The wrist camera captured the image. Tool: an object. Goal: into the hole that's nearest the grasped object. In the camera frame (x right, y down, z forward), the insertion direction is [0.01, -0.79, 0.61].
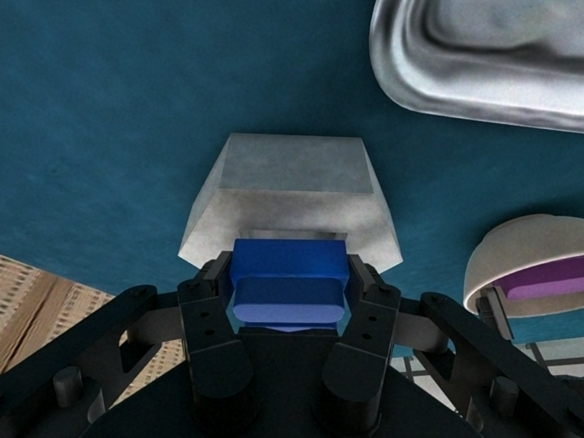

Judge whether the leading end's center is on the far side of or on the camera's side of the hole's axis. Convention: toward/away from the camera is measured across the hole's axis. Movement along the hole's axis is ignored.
camera's side
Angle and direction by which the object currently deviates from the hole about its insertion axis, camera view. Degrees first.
2° counterclockwise
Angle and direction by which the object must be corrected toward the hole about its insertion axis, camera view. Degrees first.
2° clockwise
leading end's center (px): [290, 266]
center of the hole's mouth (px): [291, 259]
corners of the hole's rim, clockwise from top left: [238, 229], [348, 232], [331, 281], [248, 279]
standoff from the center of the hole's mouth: 8.6 mm
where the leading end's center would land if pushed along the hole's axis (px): [290, 254]
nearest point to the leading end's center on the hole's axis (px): [291, 270]
